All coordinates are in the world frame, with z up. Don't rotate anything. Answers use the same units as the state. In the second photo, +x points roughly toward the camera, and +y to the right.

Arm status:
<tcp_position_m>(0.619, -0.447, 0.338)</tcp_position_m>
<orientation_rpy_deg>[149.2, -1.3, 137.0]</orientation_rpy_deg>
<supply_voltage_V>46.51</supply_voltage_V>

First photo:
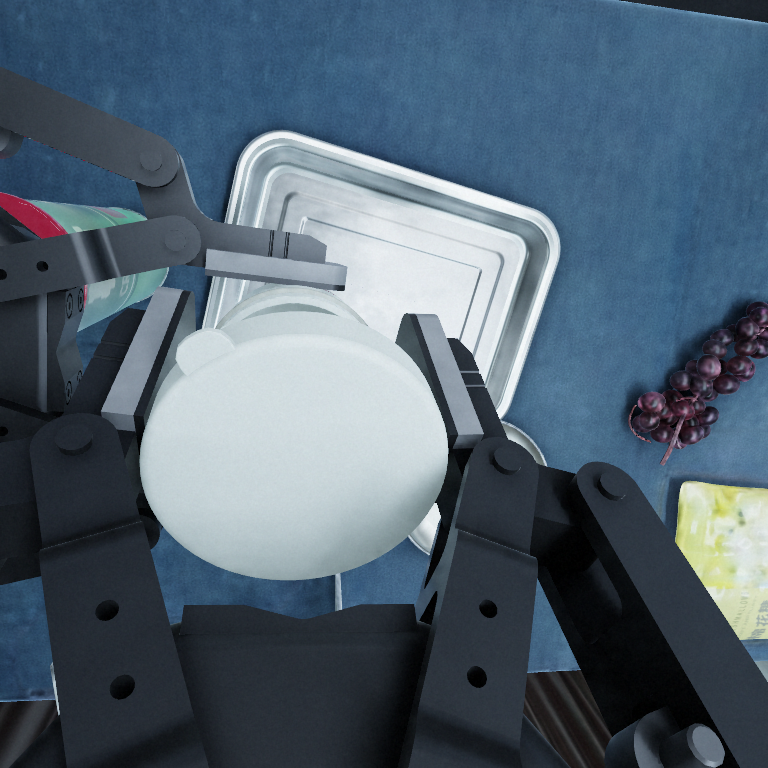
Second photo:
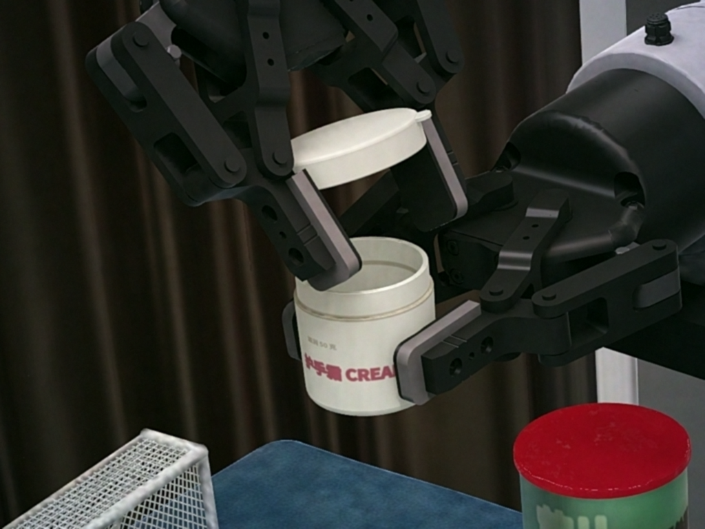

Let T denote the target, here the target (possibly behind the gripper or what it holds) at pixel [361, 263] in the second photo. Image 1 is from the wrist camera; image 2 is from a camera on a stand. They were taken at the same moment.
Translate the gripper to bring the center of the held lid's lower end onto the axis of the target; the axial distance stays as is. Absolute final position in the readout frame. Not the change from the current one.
(0.619, -0.446, 0.338)
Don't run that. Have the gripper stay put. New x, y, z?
(0.619, -0.447, 0.338)
